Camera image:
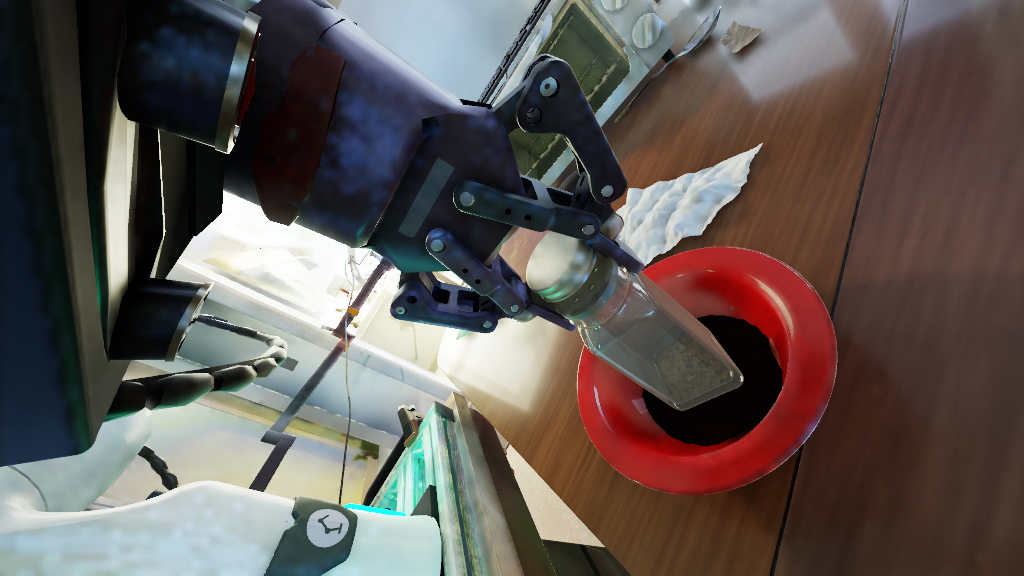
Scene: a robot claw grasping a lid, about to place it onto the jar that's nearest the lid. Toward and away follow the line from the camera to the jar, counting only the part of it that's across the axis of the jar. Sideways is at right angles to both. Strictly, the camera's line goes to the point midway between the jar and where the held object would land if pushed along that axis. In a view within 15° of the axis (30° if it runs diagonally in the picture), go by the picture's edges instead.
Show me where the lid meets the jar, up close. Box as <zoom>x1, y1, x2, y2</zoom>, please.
<zoom>490, 190, 640, 340</zoom>
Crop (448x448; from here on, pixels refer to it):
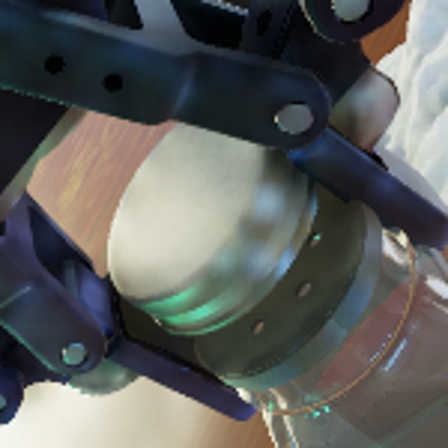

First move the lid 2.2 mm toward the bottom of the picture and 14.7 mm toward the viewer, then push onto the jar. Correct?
No. Swing the lid's rear end 3 degrees toward the top of the picture and 5 degrees away from the viewer, pivoting on its leading end. Then make that move, and guide it straight on.

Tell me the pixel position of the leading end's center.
[225, 230]

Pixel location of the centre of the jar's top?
[268, 275]

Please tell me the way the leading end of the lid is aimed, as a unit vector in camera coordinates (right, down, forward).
[0.80, 0.43, 0.42]

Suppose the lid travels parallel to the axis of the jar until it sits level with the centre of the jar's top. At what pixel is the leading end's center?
[244, 243]

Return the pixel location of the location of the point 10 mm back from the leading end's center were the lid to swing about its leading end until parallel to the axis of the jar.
[186, 202]

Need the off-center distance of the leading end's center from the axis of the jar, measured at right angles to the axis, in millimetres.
14.8
